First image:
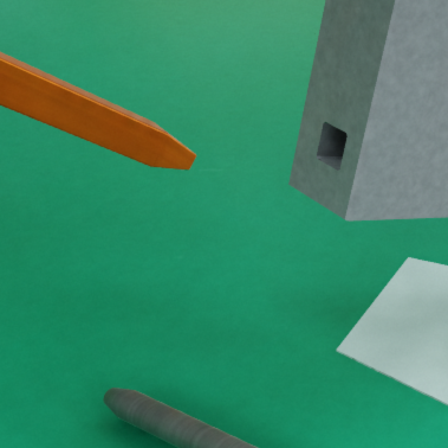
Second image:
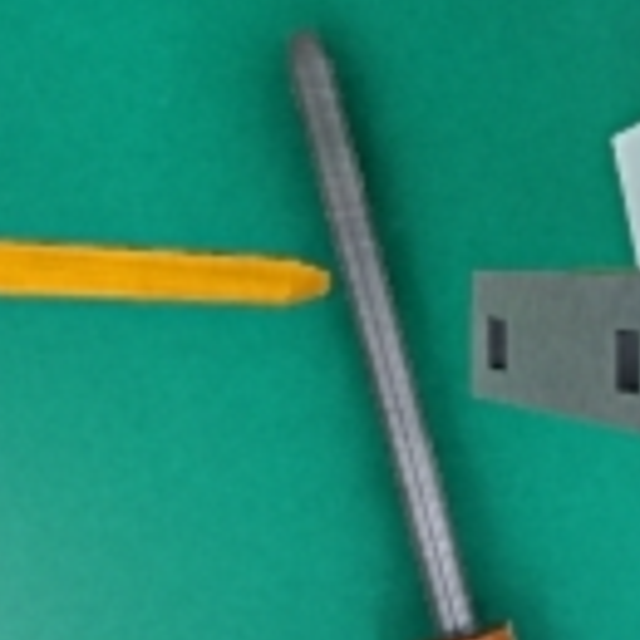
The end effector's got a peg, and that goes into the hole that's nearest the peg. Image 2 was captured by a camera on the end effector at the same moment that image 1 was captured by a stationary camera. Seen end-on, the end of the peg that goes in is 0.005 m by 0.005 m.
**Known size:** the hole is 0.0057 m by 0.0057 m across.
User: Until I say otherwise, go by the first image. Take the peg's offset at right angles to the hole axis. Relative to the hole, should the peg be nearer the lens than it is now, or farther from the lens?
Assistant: Nearer
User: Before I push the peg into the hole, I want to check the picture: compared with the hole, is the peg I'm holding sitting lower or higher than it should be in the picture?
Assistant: lower
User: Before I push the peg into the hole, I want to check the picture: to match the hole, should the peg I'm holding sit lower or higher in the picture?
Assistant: higher
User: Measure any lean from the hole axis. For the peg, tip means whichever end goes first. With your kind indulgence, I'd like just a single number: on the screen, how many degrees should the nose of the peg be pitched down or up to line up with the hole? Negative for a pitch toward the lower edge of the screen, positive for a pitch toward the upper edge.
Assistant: +19.6°
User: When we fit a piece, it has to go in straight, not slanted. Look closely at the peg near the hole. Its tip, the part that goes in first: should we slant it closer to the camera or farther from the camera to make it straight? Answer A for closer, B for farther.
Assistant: A
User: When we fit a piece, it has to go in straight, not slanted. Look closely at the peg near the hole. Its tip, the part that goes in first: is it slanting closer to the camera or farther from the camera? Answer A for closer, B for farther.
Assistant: B
